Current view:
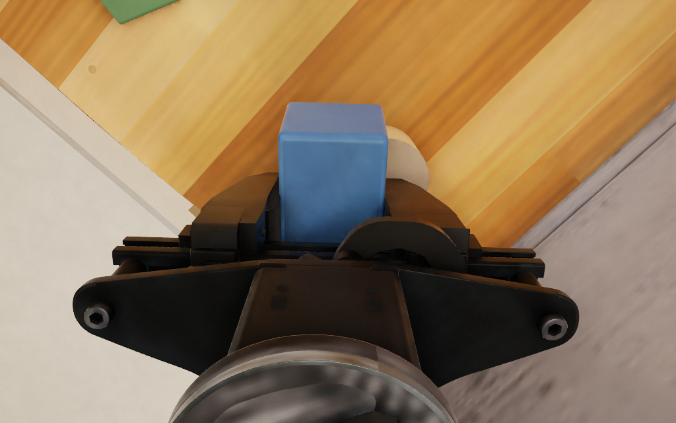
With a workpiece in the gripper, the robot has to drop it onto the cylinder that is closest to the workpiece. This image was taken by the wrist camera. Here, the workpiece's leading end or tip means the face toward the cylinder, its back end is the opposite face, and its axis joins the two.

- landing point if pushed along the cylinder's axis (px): (333, 188)
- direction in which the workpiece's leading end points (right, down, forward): [0.01, -0.45, 0.89]
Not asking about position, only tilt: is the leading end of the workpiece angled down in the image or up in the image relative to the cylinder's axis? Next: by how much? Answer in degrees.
up, 10 deg
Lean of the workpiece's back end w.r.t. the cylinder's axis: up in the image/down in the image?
down
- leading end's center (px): (332, 192)
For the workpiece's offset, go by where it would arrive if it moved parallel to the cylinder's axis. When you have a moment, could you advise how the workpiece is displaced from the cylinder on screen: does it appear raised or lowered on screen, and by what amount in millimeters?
Lowered, 2.6 mm
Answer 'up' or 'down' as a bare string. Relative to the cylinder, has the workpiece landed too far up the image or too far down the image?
down
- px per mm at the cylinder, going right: 3.0
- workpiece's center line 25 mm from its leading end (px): (331, 229)
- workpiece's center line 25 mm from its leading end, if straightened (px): (330, 216)
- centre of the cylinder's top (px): (386, 180)
